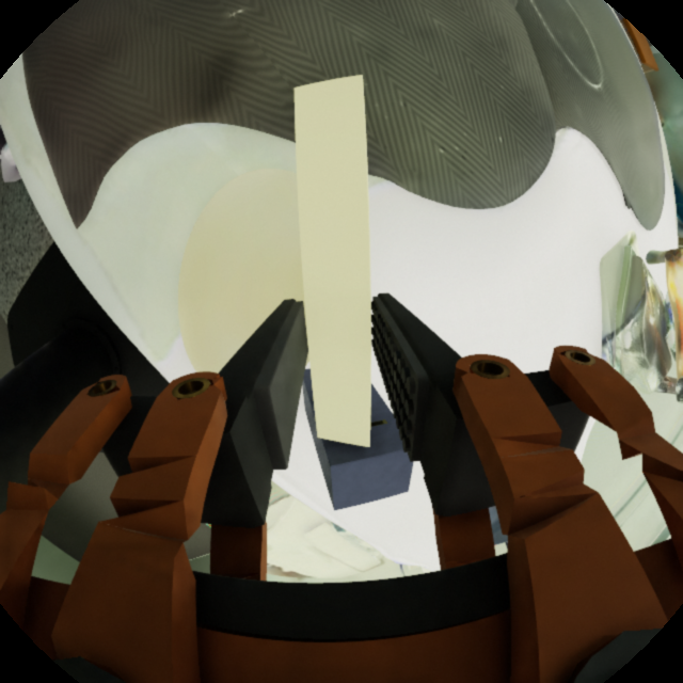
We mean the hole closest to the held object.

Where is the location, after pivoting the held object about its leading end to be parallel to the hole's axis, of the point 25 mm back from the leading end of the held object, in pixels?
(341, 397)
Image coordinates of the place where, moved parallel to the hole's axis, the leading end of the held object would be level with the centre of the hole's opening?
(343, 447)
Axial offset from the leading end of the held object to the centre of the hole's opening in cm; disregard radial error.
0.3 cm
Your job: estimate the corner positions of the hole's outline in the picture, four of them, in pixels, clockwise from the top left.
(333, 430), (382, 420), (384, 423), (334, 433)
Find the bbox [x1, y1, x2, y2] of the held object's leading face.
[317, 436, 370, 447]
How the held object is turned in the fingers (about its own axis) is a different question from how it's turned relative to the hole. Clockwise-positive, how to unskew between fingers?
-20°
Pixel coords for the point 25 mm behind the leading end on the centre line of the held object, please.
(341, 396)
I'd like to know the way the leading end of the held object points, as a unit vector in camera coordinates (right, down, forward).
[0.04, 0.92, 0.38]
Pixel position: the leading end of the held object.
(343, 442)
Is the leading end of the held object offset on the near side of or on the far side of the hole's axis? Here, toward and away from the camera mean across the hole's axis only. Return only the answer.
near side
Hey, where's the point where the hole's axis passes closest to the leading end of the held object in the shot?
(359, 421)
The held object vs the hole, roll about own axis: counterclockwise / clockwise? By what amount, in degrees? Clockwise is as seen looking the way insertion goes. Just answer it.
33 degrees clockwise
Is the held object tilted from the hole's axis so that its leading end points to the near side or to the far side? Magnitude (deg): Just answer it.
0 degrees
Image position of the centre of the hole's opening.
(358, 427)
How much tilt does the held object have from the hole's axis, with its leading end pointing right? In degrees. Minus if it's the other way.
+1
